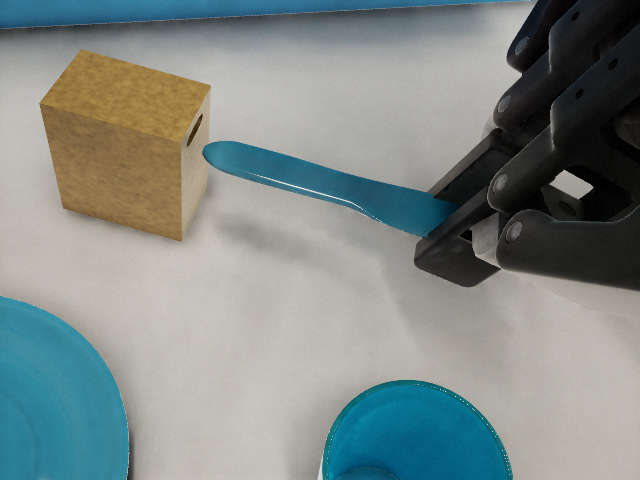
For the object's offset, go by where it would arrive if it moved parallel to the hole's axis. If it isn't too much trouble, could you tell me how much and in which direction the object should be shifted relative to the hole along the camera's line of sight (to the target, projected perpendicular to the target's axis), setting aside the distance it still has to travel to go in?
2.2 mm toward the camera

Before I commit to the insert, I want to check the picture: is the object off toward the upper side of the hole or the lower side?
It's off toward the lower side in the picture.

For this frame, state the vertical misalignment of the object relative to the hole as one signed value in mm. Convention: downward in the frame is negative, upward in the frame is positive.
-4.9 mm

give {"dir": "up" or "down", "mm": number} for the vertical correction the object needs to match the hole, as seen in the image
{"dir": "up", "mm": 4.9}
